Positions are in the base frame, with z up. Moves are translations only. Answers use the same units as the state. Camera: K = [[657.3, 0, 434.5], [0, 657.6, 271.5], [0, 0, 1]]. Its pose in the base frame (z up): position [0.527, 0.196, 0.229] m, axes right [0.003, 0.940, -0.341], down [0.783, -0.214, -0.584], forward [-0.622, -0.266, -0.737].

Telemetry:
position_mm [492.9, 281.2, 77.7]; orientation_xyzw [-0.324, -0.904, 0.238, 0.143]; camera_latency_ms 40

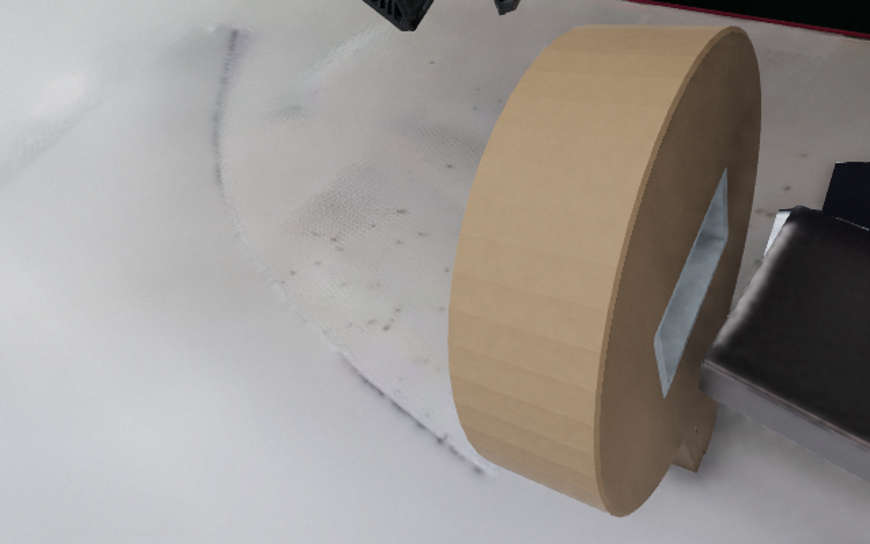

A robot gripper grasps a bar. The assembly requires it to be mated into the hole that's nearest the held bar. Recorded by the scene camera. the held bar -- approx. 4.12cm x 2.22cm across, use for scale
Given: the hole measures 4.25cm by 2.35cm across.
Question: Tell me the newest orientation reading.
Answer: [-0.324, -0.904, 0.238, 0.143]
